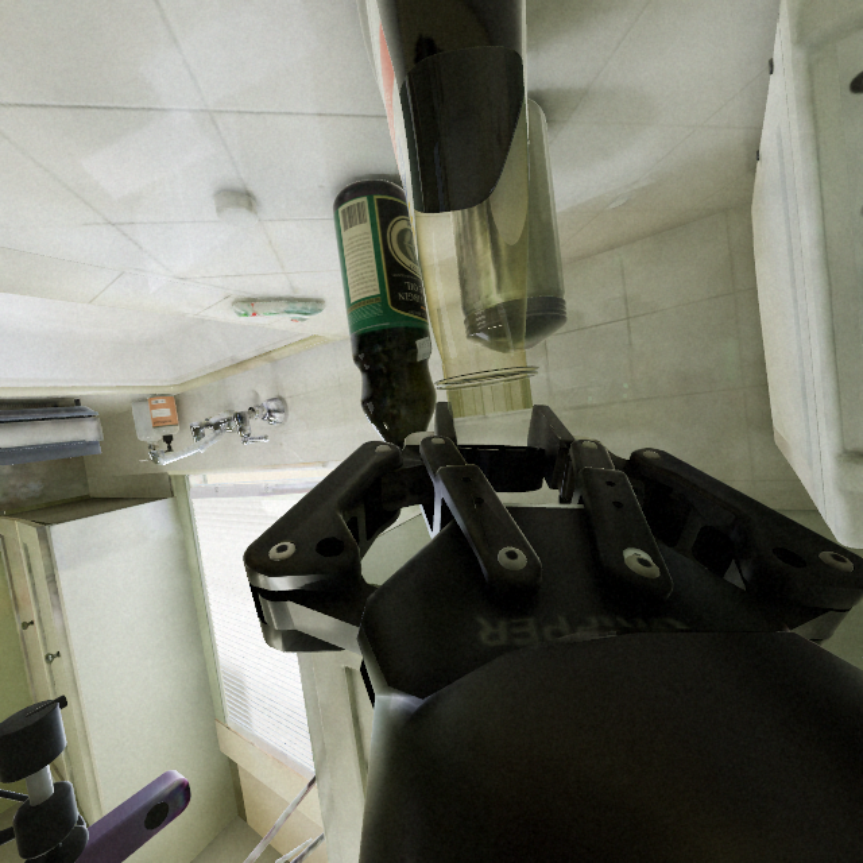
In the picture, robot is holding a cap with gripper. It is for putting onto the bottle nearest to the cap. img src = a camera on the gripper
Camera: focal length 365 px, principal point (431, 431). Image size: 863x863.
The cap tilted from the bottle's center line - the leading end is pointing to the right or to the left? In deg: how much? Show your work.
Leading end at (495, 446)
10 mm back along its center line: (494, 470)
If it were straight, that would be at (498, 470)
The difference has a component of 3.9 px to the left
At about 2.39 px/mm, that's 3.9 / 2.39 = 1.6 mm
Its rear end leans asin(1.6 / 10) = 9° that way, so its leading end points to the right
Answer: Right, 9°
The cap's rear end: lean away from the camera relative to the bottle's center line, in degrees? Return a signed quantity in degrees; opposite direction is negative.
-3
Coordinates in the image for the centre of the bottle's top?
(490, 413)
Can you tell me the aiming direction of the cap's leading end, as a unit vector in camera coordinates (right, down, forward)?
[0.03, -1.00, -0.02]
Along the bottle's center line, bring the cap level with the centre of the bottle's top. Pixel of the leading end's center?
(490, 413)
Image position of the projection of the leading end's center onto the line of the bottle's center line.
(494, 446)
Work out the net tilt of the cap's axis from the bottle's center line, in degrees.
10°
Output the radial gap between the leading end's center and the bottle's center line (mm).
0.3 mm
